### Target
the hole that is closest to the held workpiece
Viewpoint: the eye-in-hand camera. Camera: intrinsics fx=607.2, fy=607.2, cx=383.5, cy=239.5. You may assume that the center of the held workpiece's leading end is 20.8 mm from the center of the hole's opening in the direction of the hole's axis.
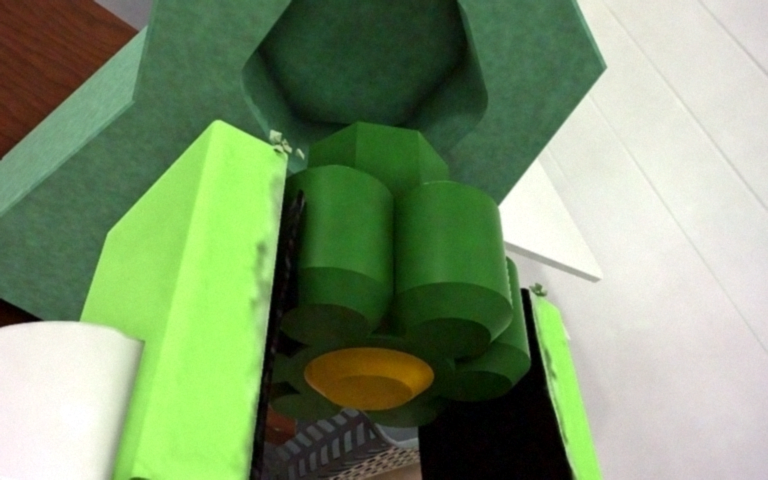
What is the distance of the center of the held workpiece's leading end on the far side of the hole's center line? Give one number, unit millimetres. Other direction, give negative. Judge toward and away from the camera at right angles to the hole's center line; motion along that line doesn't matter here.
0.4
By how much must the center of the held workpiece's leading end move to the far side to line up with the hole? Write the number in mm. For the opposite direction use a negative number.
-0.4
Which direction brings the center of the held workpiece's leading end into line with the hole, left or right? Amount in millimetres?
Right, 0.3 mm
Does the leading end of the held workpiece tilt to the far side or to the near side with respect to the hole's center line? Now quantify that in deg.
Near side, 7.6°
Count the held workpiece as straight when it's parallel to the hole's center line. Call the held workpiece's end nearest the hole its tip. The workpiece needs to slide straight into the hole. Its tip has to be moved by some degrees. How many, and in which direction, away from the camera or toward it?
7.6 degrees, away from the camera.
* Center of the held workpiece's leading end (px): x=375, y=174
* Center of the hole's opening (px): x=367, y=96
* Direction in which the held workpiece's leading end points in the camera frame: [0.01, -0.80, 0.60]
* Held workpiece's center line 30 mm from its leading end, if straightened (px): x=393, y=341
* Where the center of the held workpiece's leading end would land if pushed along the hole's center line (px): x=366, y=98
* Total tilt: 9.6°
